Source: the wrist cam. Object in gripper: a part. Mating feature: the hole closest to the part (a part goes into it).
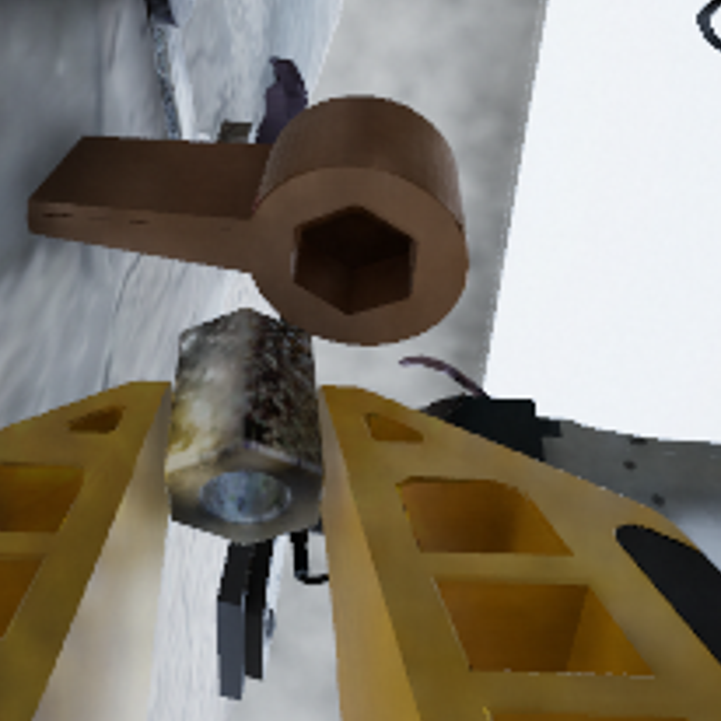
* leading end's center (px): [245, 358]
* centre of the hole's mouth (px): [352, 262]
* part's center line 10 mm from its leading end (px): [245, 426]
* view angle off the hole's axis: 38°
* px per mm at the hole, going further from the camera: 5.3
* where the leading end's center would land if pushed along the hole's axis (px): [268, 270]

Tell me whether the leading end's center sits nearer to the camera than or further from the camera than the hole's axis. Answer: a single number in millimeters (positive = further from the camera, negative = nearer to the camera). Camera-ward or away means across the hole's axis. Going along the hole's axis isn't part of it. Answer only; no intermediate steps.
4.9

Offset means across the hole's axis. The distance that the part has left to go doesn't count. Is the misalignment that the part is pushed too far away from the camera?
Yes

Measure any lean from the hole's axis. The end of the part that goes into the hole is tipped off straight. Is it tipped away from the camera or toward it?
toward

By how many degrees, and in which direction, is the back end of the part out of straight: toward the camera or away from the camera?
5°, away from the camera

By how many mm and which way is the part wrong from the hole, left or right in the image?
12.3 mm left

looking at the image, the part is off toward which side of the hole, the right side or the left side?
the left side

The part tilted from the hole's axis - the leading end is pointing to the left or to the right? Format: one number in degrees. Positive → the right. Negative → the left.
-11
